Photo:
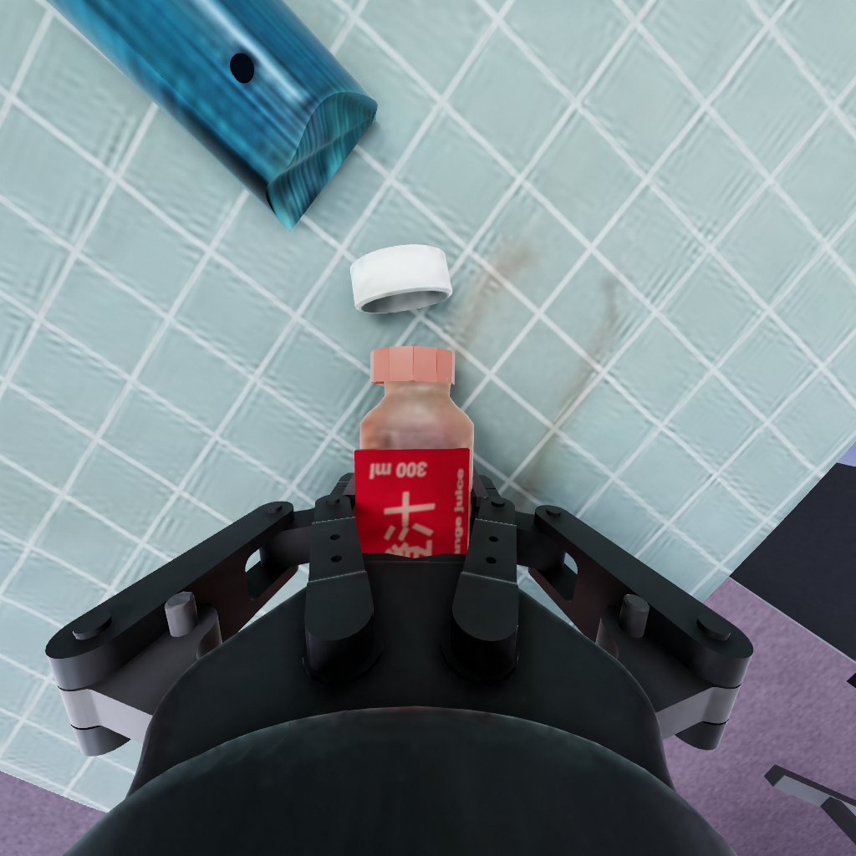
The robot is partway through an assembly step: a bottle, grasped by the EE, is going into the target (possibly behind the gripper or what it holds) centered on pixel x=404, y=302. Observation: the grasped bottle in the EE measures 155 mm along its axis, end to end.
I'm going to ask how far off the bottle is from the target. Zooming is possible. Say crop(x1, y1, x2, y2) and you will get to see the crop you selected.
crop(200, 150, 670, 620)
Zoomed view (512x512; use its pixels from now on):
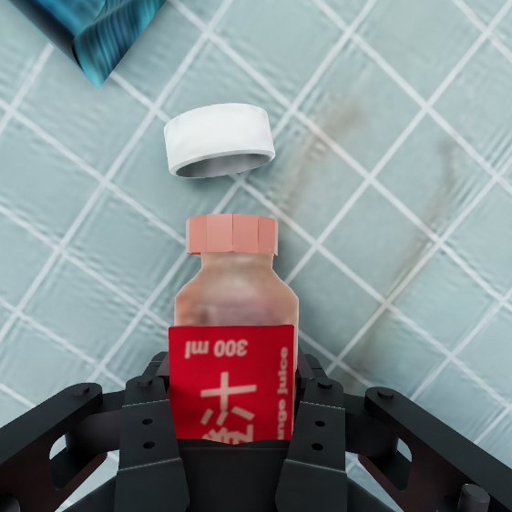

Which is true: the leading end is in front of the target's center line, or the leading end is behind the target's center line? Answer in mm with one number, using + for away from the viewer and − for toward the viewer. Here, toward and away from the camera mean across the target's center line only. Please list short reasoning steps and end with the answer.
Leading end at (232, 221), target at (223, 166)
Gap along the axis ≈ 21.8 mm
Pushed straight in, it lands at (222, 164)
Its miss has a component of 2.7 px toward the viewer
Scale that way ≈ 0.53 px/mm
Offset = 2.7 / 0.53 = 5.1 mm
=> -5.1

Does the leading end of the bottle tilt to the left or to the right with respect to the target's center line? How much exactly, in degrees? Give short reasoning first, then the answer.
Leading end at (232, 221)
50 mm back along its center line: (231, 345)
If it were straight, that would be at (252, 340)
The difference has a component of 21.8 px to the left
At about 2.4 px/mm, that's 21.8 / 2.4 = 9.1 mm
Its rear end leans asin(9.1 / 50) = 10° that way, so its leading end points to the right
=> Right, 10°

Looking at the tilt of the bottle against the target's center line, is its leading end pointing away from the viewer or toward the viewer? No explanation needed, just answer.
Away
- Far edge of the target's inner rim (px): (224, 174)
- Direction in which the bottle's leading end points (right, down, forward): [0.02, -1.00, -0.09]
